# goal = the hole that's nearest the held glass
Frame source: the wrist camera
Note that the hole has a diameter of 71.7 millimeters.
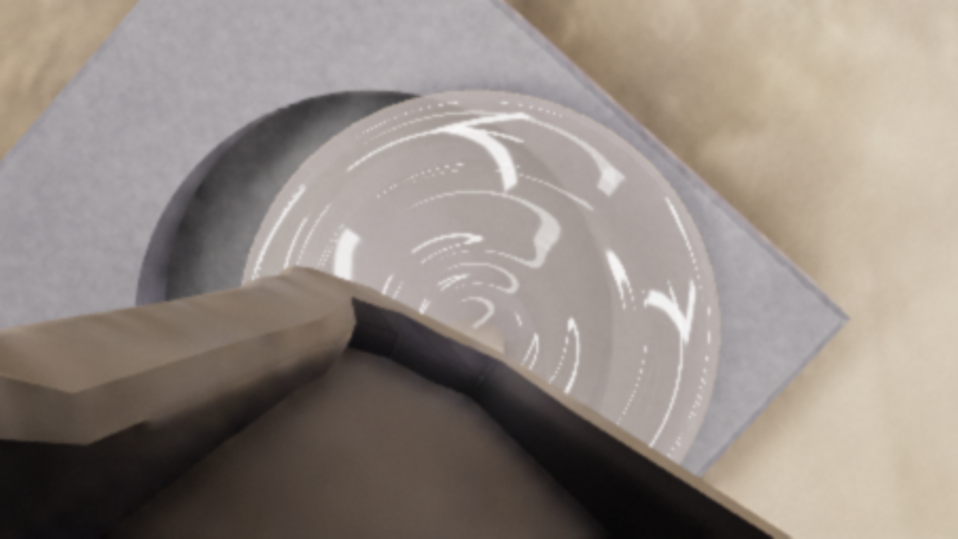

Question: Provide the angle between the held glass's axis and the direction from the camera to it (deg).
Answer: 12°

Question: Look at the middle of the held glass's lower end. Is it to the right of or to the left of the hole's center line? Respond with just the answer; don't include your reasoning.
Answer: right

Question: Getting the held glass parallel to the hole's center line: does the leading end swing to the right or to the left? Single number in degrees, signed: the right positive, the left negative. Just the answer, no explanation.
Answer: -1

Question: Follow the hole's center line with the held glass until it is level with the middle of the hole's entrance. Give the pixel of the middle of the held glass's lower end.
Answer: [479, 325]

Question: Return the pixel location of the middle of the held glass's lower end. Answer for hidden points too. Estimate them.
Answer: [478, 329]

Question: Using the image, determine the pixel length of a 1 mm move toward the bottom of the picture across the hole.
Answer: 6.6

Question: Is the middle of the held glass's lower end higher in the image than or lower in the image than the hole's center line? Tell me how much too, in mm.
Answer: higher, 1.0 mm

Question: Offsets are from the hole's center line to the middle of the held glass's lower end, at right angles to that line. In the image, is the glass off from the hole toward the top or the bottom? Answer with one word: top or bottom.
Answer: top

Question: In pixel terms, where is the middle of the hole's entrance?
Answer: [372, 330]

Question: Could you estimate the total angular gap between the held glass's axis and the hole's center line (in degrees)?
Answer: 1°
